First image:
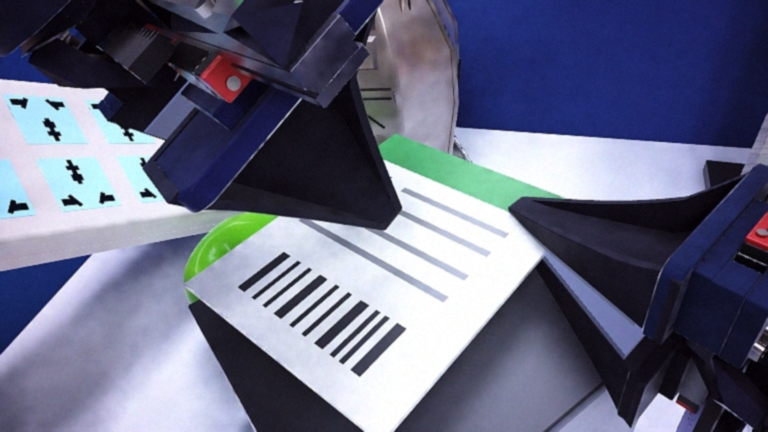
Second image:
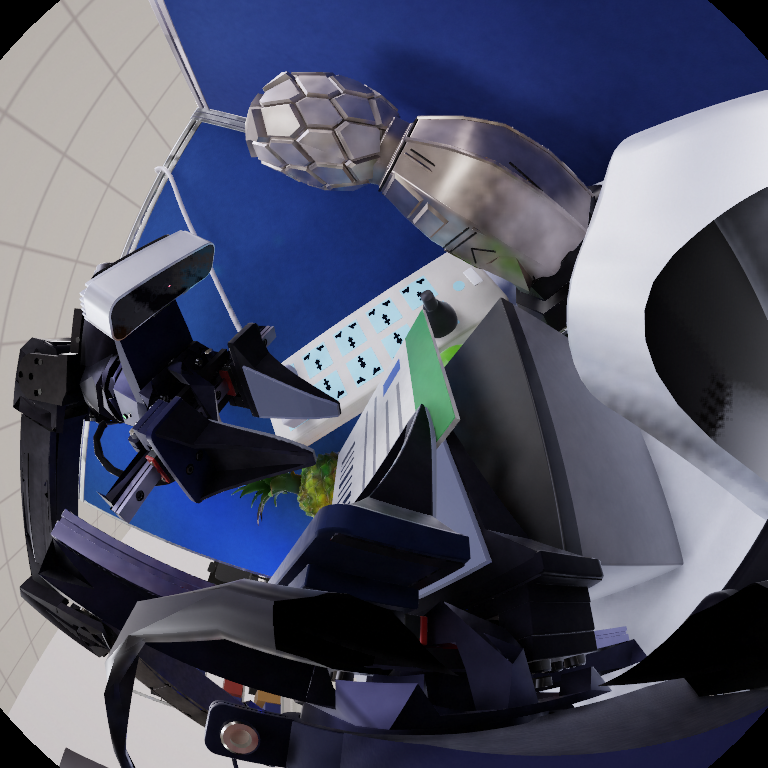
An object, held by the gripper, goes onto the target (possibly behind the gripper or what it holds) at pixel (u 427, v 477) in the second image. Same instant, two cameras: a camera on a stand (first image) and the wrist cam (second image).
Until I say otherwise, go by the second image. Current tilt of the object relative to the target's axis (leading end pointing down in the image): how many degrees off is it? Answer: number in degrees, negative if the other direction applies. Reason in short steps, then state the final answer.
Leading end at (377, 445)
10 mm back along its center line: (359, 438)
If it were straight, that would be at (359, 439)
The difference has a component of 0.5 px up in the image
At about 2.0 px/mm, that's 0.5 / 2.0 = 0.2 mm
Its tail end leans asin(0.2 / 10) = 1° that way, so its leading end points down in the image
Answer: 1

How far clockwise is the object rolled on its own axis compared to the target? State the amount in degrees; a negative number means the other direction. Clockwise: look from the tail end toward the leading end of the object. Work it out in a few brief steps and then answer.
Across its leading end, its midline runs from (335, 508) to (438, 349)
Matched to the target, that would run from (338, 489) to (442, 369)
So it's rolled about 14° counterclockwise
Answer: -14

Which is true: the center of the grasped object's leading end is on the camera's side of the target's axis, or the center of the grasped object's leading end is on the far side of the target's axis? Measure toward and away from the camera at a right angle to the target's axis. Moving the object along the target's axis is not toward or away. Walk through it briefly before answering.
The second image: leading end at (377, 445), target at (427, 477)
The first image: leading end at (390, 247), target at (420, 309)
Let g be the gap along the axis, d the offset away from the second image's camera, and s the offset downward in the second image
s ≈ -8.0 mm
In the second image it looks 29.0 mm out along the axis: 0.9 g + 0.44 d + 0.01 s = 29.0
In the first image it looks -9.2 mm across the axis (right is positive): -1.0 d - 0.01 s = -9.2
Solving: g = 27.8 mm, d = 9.3 mm
Answer: Far side

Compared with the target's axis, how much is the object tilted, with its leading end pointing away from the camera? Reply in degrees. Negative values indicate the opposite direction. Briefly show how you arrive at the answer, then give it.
If it were straight, the object would be seen about 73° from end-on
It's seen about 73° from end-on
Its tail end leans 73 - 73 = 0°
Answer: 0

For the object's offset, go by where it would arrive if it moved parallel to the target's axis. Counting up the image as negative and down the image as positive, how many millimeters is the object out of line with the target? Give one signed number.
-8.0 mm

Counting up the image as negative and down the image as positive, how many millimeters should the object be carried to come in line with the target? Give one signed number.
+8.0 mm
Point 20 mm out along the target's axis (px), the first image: (417, 275)
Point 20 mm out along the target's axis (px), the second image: (392, 466)
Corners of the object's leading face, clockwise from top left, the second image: (425, 310), (461, 419), (327, 578), (341, 455)
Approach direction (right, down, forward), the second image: [0.90, 0.35, 0.25]
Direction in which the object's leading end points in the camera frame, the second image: [0.90, 0.37, 0.24]
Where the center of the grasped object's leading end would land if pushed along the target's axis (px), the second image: (425, 460)
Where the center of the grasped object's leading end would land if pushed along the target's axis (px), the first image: (396, 295)
